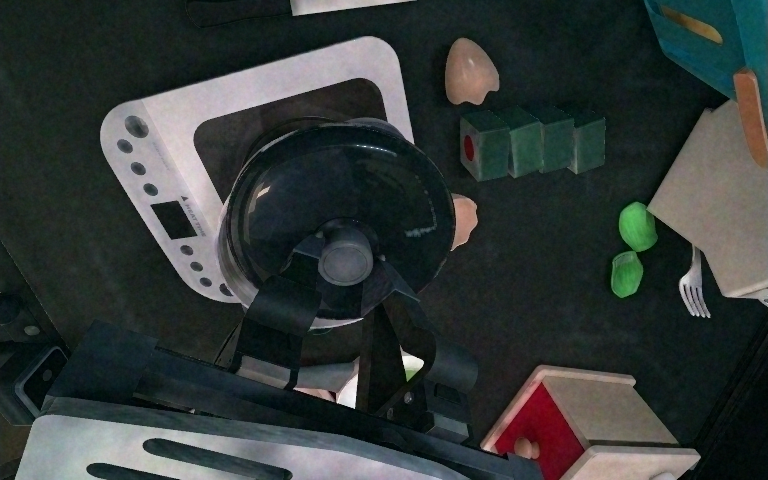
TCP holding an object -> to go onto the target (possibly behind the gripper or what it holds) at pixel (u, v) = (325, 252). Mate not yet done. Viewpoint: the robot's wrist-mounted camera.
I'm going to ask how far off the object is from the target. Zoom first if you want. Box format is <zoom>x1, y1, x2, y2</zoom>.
<zoom>80, 0, 530, 450</zoom>
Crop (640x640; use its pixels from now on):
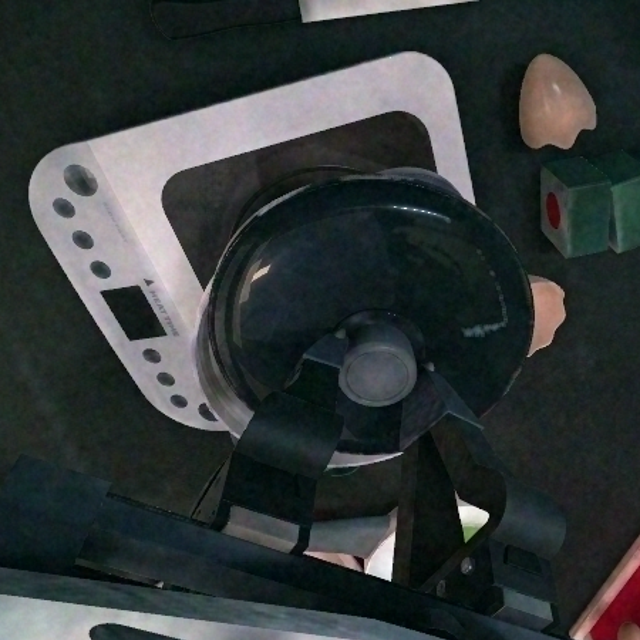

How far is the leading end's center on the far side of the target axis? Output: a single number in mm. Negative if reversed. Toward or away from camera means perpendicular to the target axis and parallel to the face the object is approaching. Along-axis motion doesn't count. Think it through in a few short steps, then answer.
Leading end at (375, 327), target at (349, 358)
Gap along the axis ≈ 9.6 mm
Pushed straight on, it lands at (371, 313)
Its miss has a component of 39.2 px toward the camera
Scale that way ≈ 2.19 px/mm
Offset = 39.2 / 2.19 = 17.9 mm
Answer: -17.9

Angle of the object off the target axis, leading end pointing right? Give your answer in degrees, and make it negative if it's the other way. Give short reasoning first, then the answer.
Leading end at (375, 327)
30 mm back along its center line: (376, 376)
If it were straight, that would be at (387, 375)
The difference has a component of 11.0 px left
At about 3.09 px/mm, that's 11.0 / 3.09 = 3.6 mm
Its rear end leans asin(3.6 / 30) = 7° that way, so its leading end points right
Answer: 7
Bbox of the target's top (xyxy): [190, 217, 490, 468]
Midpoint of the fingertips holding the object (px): (374, 360)
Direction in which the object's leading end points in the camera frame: [-0.09, -0.56, 0.83]
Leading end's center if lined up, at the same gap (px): (352, 372)
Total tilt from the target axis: 7°
